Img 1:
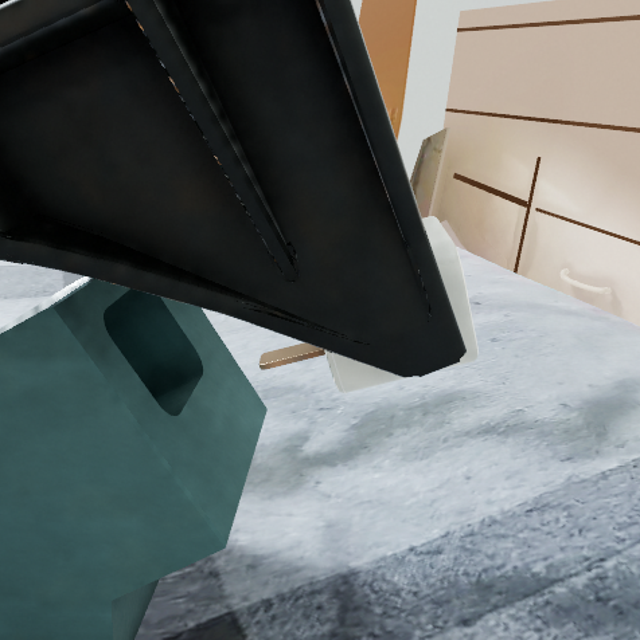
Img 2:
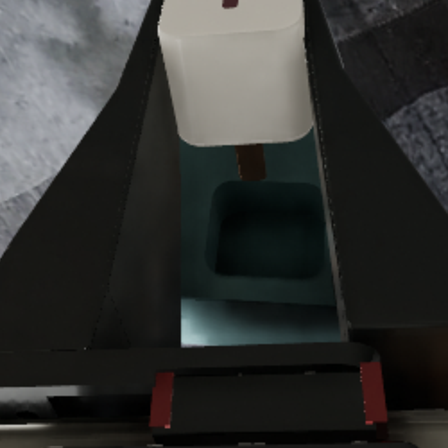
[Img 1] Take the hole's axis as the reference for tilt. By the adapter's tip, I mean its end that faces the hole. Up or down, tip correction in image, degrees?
Down 13°

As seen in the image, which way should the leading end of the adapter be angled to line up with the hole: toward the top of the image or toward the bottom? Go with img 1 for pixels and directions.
bottom

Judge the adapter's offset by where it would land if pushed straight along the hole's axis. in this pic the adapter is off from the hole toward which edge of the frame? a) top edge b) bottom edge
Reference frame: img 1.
b

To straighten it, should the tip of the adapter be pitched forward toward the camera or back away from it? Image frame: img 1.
The tip should be pitched back away from the camera.

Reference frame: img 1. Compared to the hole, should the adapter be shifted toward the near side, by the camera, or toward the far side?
Toward the near side, 3.4 mm.
